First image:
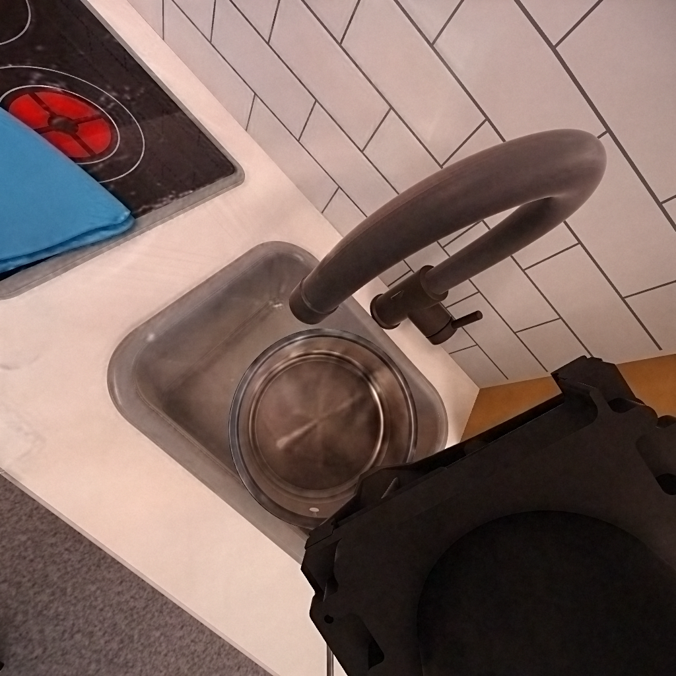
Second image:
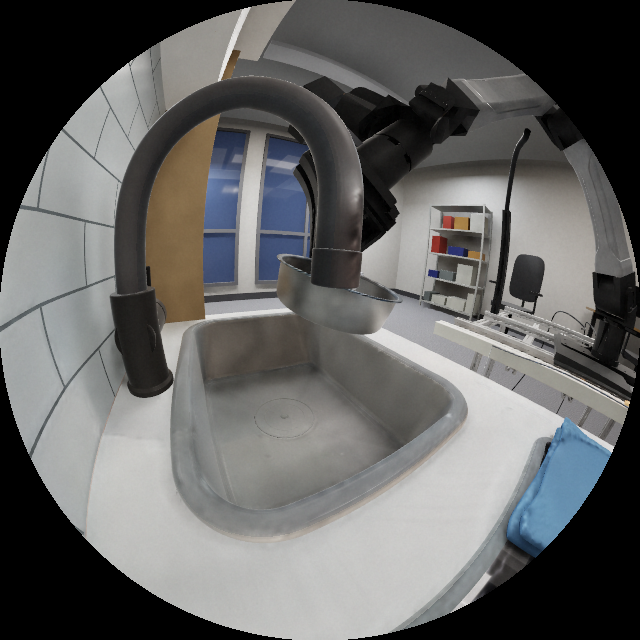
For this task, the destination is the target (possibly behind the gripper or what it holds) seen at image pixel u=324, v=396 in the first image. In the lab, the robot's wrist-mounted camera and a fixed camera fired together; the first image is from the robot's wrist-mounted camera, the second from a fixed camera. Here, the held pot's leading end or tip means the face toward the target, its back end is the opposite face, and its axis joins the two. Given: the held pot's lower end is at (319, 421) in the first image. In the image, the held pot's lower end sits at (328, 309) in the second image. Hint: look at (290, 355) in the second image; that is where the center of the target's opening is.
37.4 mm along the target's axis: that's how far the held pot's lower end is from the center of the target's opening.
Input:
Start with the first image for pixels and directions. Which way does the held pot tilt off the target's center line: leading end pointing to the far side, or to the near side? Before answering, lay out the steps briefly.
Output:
If it were straight, the held pot would be seen about 26° from end-on
It's seen about 11° from end-on
Its back end leans 26 - 11 = 15° to the near side, so its leading end points to the far side
Final answer: Far side

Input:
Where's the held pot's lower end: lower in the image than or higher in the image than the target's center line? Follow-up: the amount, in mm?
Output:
15.1 mm lower

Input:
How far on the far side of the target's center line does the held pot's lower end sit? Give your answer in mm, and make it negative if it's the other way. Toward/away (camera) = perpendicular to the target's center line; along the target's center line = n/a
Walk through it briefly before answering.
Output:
The first image: leading end at (319, 421), target at (324, 396)
The second image: leading end at (328, 309), target at (290, 355)
Let g be the gap along the axis, d the offset away from the first image's camera, and s the offset downward in the first image
s ≈ 15.1 mm
In the first image it looks -6.8 mm out along the axis: 0.46 g + 0.88 d - 0.06 s = -6.8
In the second image it looks 37.1 mm out along the axis: 0.89 g + 0.11 d + 0.44 s = 37.1
Solving: g = 37.5 mm, d = -26.3 mm
Final answer: -26.3
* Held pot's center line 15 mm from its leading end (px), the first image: (324, 420)
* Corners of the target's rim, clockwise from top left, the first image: (104, 370), (287, 237), (451, 412), (372, 599)
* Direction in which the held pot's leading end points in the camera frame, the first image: [-0.25, 0.29, 0.92]
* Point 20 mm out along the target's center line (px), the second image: (291, 332)
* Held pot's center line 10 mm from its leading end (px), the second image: (333, 297)
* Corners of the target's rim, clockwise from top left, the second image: (190, 322), (313, 311), (468, 397), (204, 528)
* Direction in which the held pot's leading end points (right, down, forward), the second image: [-0.31, 0.88, 0.35]
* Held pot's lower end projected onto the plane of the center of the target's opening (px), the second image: (325, 351)
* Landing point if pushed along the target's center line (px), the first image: (297, 424)
